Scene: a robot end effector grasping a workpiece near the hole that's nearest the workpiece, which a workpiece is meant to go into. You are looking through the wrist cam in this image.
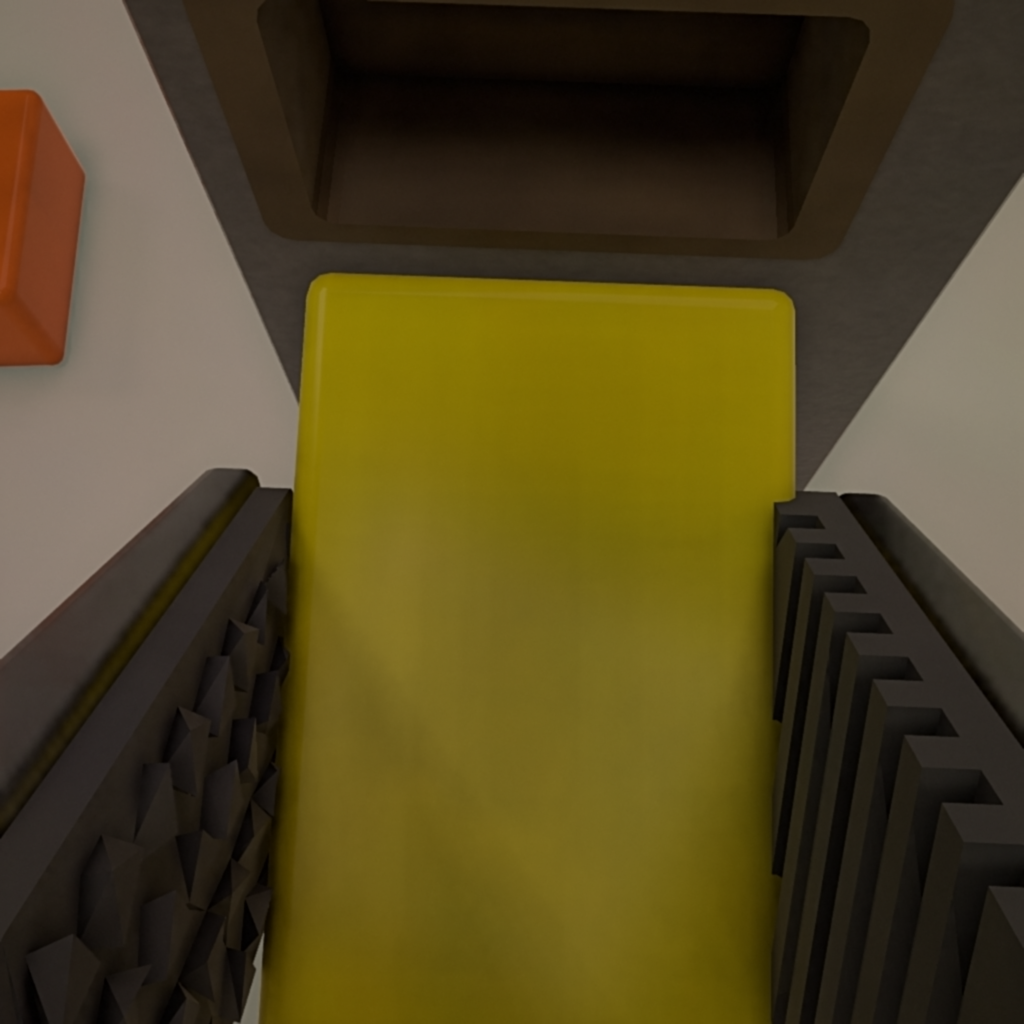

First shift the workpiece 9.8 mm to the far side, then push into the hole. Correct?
Not yet. That move goes the wrong way. Swing the workpiece's back end 11 deg to the near side, pivoting on its leading end. Shift the workpiece 9.8 mm to the near side. Then slide it straight in.
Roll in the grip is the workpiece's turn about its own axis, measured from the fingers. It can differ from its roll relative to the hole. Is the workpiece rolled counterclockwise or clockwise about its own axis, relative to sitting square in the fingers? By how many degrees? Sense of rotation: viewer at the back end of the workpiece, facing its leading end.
1 deg clockwise
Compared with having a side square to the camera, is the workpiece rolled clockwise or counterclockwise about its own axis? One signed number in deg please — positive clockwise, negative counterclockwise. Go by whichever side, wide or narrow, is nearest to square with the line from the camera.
1
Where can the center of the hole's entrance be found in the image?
x=556, y=135
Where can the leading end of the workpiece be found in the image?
x=547, y=319
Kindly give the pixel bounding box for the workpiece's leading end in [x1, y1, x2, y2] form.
[303, 264, 801, 363]
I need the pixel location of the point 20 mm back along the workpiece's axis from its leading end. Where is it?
x=537, y=626
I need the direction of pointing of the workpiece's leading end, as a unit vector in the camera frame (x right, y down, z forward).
[0.04, -0.99, 0.15]
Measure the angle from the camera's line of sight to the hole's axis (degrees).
51
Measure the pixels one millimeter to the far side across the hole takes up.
11.2
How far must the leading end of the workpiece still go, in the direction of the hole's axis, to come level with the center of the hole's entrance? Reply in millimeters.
6.7 mm
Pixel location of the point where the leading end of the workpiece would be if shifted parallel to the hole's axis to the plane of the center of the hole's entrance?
x=550, y=231
